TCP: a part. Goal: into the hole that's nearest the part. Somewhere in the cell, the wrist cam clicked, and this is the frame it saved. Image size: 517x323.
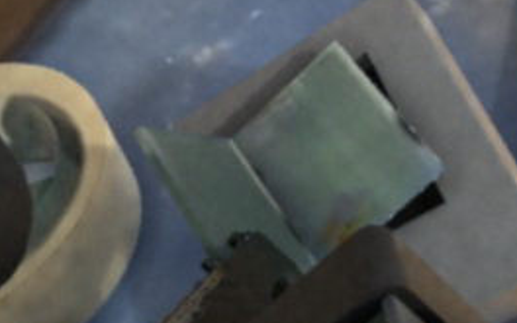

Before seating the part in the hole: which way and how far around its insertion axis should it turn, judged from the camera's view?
clockwise 12°

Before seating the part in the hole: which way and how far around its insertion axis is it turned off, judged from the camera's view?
counterclockwise 12°

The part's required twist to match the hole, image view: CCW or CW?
CW

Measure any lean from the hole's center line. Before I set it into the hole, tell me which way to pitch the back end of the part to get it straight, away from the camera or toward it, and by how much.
Away from the camera by 4°

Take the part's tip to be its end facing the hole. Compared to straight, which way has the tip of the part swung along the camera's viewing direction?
Away from the camera

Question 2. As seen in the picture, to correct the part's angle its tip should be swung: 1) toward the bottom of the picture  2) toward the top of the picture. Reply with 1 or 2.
1

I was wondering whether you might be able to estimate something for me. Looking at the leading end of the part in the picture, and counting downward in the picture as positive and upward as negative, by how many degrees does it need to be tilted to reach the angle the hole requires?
+2°

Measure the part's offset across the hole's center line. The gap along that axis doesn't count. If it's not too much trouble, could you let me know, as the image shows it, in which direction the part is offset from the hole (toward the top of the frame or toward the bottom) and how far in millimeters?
Toward the top of the frame, 1.4 mm

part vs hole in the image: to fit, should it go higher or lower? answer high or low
low

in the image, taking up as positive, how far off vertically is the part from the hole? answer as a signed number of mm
+1.4 mm
